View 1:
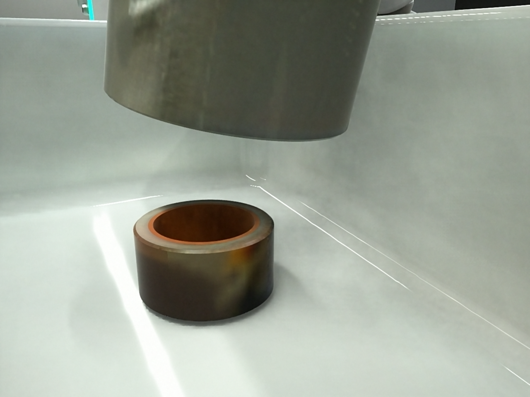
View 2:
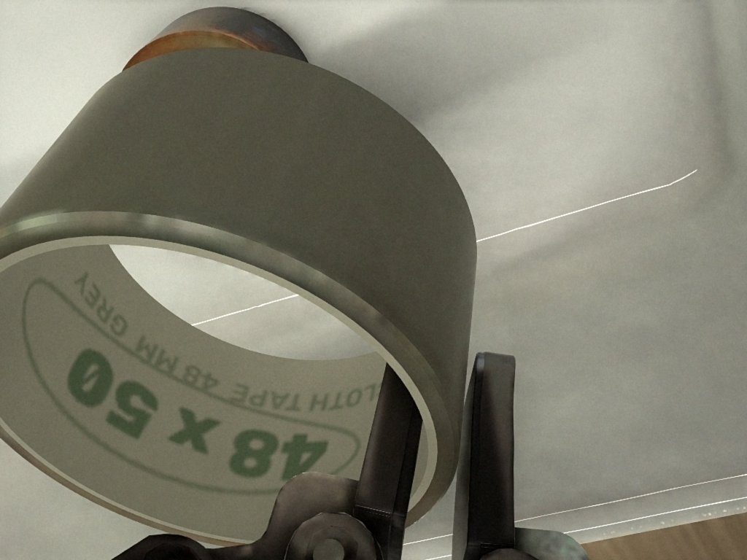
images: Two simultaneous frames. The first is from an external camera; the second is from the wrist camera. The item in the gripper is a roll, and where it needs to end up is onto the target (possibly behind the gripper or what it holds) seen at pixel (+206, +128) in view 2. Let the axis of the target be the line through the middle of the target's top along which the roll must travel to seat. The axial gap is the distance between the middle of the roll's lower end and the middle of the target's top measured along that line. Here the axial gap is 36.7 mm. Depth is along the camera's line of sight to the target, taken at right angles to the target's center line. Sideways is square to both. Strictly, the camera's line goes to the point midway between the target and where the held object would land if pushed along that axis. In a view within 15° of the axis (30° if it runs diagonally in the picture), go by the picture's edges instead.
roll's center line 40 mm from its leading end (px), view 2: (212, 385)
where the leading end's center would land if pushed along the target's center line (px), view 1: (232, 199)
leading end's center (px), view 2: (270, 237)
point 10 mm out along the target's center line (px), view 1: (202, 193)
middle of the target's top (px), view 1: (204, 221)
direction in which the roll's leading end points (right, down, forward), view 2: [0.16, -0.68, 0.72]
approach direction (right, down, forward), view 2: [0.08, -0.54, 0.84]
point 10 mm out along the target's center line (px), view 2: (195, 144)

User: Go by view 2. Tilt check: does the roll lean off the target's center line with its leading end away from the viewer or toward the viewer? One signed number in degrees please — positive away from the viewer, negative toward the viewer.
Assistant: -11

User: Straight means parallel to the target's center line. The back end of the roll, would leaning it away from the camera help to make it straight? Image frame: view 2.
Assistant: No
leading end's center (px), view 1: (230, 103)
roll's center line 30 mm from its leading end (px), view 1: (244, 16)
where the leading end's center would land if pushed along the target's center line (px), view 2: (298, 165)
